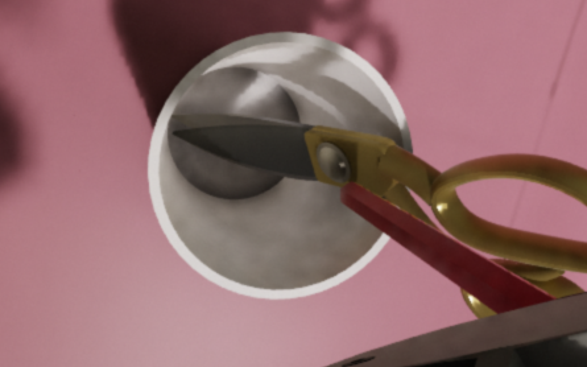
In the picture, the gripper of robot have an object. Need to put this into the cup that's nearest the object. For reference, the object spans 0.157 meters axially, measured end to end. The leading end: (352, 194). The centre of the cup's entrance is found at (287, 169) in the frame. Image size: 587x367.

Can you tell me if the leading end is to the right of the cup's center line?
Yes
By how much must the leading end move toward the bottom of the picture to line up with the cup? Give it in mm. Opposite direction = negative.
-9.0
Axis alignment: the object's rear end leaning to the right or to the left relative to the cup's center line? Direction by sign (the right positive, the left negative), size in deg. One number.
-1
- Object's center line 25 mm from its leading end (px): (375, 209)
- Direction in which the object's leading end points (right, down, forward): [-0.29, -0.16, 0.94]
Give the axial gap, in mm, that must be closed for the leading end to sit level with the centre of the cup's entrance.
Can't tell exactly when looking along the axis: probably 0 to 17 mm. A look from the side would help.
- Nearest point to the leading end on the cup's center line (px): (288, 169)
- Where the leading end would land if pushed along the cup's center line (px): (351, 194)
